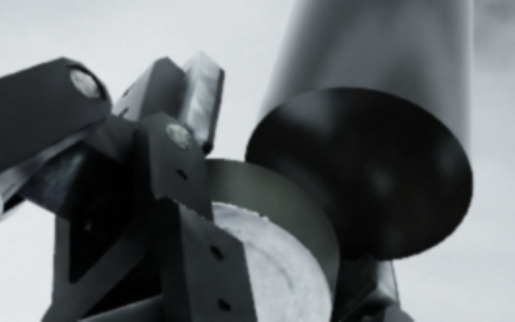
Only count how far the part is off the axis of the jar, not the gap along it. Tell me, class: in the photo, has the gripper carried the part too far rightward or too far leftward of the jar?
It has carried it too far leftward.
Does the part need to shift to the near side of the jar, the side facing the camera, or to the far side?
near
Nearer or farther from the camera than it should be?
farther
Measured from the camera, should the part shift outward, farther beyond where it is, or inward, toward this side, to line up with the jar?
Inward
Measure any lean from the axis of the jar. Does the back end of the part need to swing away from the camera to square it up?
Yes
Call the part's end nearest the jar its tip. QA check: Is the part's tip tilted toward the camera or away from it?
The tip is tilted 3° away from the camera.
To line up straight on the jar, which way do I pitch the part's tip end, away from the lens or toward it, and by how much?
Toward the lens, 3°
